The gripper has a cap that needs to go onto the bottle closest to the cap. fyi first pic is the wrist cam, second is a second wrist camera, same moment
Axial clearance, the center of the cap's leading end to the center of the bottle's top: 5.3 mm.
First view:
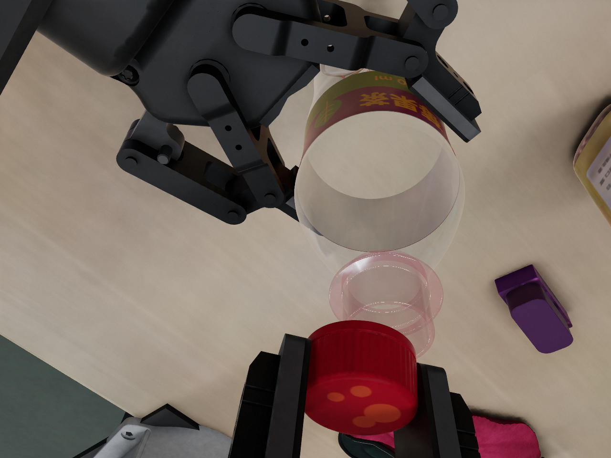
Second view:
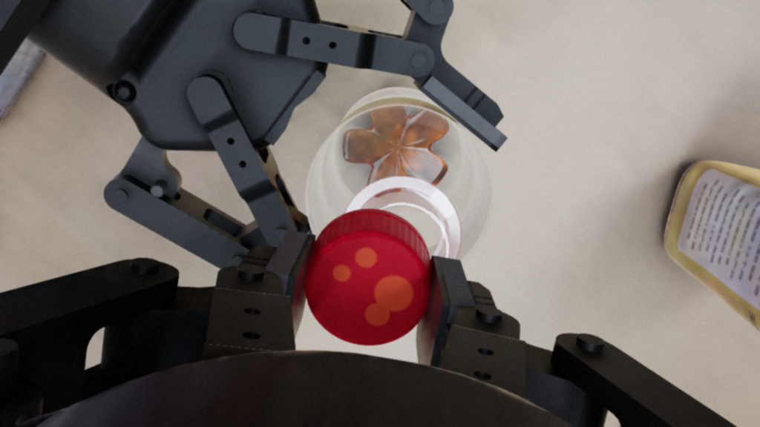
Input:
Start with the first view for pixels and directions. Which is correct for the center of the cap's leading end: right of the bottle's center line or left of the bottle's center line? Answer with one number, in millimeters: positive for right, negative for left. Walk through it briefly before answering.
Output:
Leading end at (359, 354), bottle at (388, 335)
Gap along the axis ≈ 5.3 mm
Pushed straight on, it lands at (359, 339)
Its miss has a component of 28.7 px left
Scale that way ≈ 3.73 px/mm
Offset = 28.7 / 3.73 = 7.7 mm
=> -7.7
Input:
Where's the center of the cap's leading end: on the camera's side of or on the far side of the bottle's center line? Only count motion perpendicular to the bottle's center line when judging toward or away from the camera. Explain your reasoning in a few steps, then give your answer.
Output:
The first view: leading end at (359, 354), bottle at (388, 335)
The second view: leading end at (370, 265), bottle at (401, 249)
Let g be the gap along the axis, d the offset away from the first view's camera, and s the offset to the right in the first view
s ≈ -7.7 mm
In the first view it looks 4.7 mm out along the axis: 0.73 g + 0.68 d + 0.02 s = 4.7
In the second view it looks 4.1 mm out along the axis: 0.25 g + 0.95 d - 0.17 s = 4.1
Solving: g = 5.2 mm, d = 1.6 mm
=> Far side
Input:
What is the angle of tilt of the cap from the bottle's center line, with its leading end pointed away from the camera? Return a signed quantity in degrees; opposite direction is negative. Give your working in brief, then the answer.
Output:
If it were straight, the cap would be seen about 49° from end-on
It's seen about 56° from end-on
Its back end leans 56 - 49 = 7° away from the camera, so its leading end points towards the camera
=> -7
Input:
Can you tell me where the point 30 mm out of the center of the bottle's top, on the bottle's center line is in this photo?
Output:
(392, 435)
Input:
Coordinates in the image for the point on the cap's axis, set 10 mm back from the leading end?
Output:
(357, 388)
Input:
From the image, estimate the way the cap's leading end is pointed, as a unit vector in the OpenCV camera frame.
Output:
[0.11, -0.67, 0.73]
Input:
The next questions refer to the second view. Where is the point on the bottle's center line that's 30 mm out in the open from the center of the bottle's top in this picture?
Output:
(399, 284)
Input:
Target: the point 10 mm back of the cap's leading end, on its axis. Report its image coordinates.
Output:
(367, 281)
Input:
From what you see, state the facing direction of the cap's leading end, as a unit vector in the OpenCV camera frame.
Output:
[0.05, -0.32, 0.95]
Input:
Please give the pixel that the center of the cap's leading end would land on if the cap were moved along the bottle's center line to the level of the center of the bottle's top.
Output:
(371, 259)
